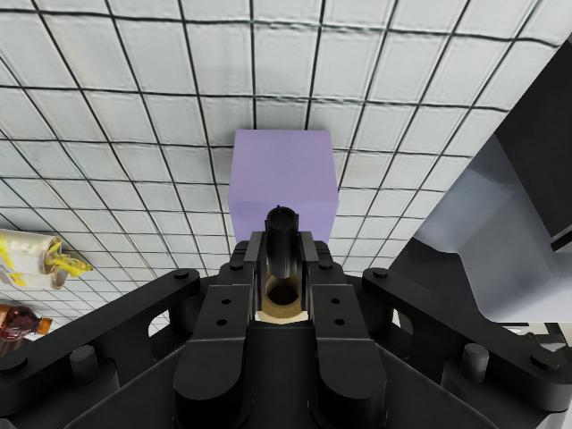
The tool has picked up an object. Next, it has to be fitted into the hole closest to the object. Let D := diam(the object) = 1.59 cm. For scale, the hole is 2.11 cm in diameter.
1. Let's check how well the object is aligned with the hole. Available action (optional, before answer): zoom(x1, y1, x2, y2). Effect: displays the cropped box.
zoom(190, 200, 340, 350)
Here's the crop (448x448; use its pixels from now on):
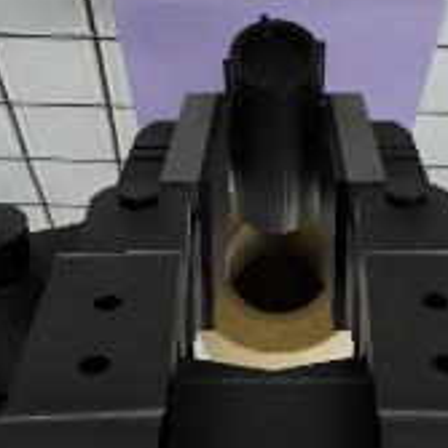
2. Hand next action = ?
Swing the object's tail end 5.0 deg toward the camera, pivoting on its leading end. Move the object 2.9 mm toward the camera. Then slide it straight in.
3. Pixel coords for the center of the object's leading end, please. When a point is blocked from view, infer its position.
x=275, y=195
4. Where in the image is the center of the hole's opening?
x=278, y=262
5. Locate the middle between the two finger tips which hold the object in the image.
x=274, y=164
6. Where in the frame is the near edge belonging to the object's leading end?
x=275, y=234
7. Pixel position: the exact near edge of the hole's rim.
x=277, y=313
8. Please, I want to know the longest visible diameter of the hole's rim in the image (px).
105 px
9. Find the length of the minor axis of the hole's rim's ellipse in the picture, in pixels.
100 px
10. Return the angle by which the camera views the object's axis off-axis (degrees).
29.9 deg
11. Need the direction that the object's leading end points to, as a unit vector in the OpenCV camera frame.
[-0.01, 0.63, 0.78]
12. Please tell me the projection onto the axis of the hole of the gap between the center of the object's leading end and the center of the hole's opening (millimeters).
25.5 mm
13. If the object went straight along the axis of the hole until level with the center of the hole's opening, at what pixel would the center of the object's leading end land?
x=275, y=248
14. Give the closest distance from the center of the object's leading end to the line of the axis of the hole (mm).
3.0 mm
